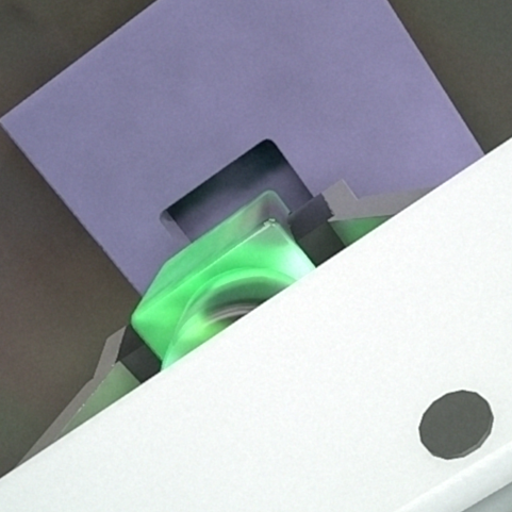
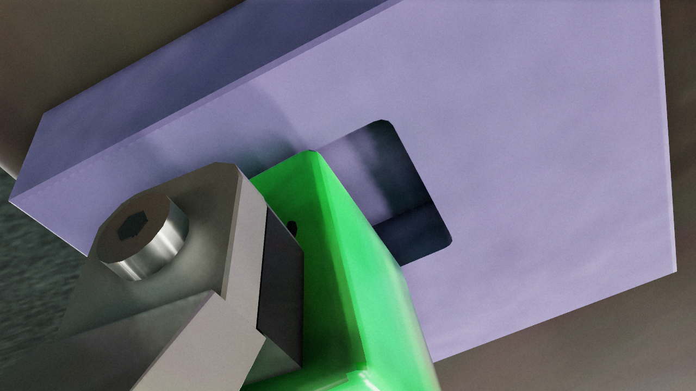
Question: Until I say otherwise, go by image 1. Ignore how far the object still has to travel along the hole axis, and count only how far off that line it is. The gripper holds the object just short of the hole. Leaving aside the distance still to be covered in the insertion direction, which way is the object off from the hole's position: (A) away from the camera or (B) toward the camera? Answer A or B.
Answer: A

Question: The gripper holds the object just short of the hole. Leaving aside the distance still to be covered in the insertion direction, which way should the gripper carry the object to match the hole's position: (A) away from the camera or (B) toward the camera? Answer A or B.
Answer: B

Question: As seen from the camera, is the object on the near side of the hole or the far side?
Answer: far

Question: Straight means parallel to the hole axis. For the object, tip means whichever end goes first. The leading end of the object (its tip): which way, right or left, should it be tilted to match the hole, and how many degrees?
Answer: Left, 2.6°

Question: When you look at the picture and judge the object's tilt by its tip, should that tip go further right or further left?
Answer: The tip should go further left.

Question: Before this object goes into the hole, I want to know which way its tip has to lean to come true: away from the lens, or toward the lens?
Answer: Toward the lens
